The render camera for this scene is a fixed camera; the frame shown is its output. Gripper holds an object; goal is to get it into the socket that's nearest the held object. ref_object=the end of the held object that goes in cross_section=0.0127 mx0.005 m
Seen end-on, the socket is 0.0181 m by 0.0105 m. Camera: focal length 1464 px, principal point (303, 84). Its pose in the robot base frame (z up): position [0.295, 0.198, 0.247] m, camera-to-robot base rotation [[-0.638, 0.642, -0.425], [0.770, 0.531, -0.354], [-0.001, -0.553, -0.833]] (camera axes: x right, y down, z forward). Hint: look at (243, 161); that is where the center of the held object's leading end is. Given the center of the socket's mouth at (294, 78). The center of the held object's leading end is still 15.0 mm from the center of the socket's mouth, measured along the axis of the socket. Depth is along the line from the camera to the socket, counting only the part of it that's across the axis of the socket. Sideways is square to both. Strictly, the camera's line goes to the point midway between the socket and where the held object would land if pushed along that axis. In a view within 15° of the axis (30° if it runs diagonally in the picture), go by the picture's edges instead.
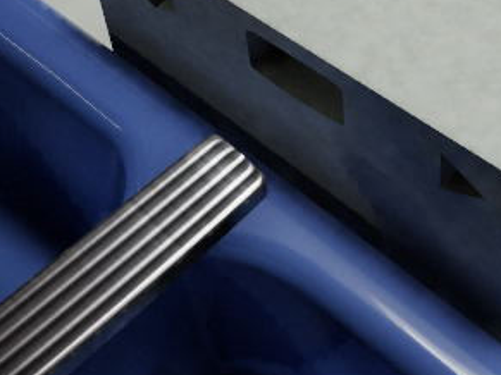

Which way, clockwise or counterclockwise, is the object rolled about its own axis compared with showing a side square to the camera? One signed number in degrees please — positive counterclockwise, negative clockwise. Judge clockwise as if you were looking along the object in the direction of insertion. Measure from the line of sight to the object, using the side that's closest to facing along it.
27
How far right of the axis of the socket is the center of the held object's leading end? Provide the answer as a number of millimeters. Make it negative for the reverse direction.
3.2
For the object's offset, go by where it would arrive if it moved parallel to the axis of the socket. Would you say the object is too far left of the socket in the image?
No
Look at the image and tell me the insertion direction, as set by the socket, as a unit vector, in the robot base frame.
[-1.00, 0.00, 0.00]
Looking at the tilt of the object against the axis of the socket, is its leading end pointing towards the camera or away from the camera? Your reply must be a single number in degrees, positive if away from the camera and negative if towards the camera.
-5
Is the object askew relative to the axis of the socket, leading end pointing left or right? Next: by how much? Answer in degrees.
Right, 5°
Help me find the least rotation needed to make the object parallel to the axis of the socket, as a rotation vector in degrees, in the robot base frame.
[0, -3, 7]
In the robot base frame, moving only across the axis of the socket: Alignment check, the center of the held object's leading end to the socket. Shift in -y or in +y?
-y
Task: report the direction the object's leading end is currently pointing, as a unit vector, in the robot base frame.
[-0.99, 0.12, 0.05]
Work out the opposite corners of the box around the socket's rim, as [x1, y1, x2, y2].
[245, 31, 344, 124]
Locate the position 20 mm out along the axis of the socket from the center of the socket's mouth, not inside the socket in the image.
(202, 170)
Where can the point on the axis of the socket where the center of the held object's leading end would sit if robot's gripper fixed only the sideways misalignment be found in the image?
(226, 146)
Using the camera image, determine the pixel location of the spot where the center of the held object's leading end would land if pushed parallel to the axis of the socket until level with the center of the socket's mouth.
(310, 93)
